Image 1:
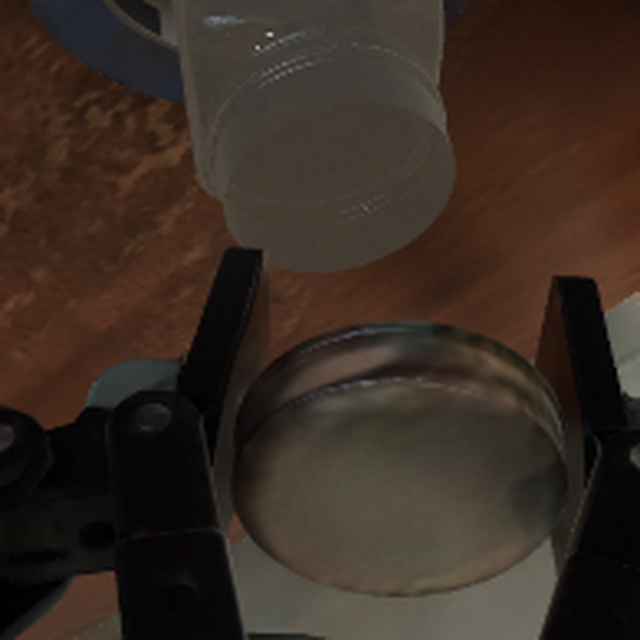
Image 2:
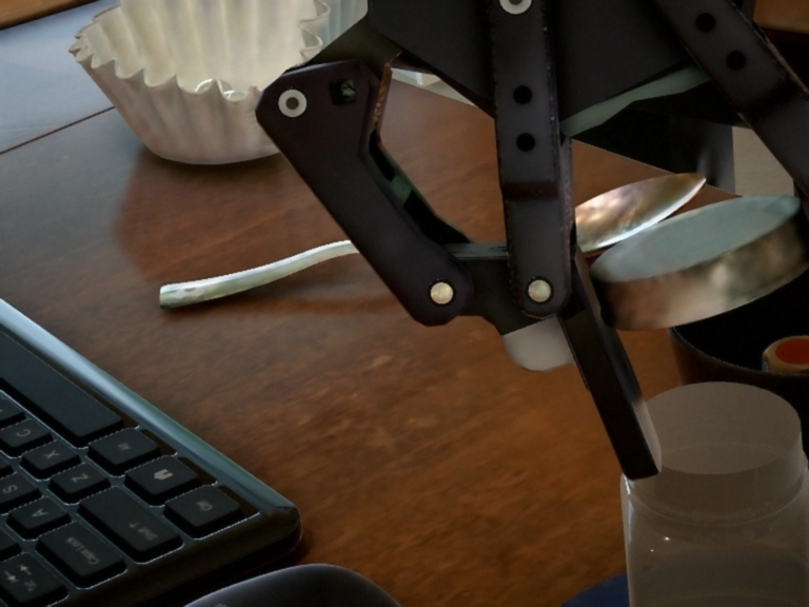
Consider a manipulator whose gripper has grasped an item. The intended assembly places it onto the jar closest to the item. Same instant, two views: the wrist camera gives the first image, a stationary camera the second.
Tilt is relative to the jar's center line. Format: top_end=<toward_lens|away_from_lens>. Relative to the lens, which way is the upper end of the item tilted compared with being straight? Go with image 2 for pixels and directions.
top_end=away_from_lens
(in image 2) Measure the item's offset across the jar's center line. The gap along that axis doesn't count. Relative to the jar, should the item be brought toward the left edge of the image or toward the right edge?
It should be brought toward the left edge.
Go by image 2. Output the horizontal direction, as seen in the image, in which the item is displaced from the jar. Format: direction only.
right
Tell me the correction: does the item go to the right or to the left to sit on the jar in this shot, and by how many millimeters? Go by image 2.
To the left, 1 millimeter
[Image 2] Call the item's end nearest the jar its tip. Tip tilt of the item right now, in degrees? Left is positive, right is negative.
-15°
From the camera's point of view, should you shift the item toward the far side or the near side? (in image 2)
The far side
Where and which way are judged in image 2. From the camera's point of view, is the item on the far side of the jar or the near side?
The near side
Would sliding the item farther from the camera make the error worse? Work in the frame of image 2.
No
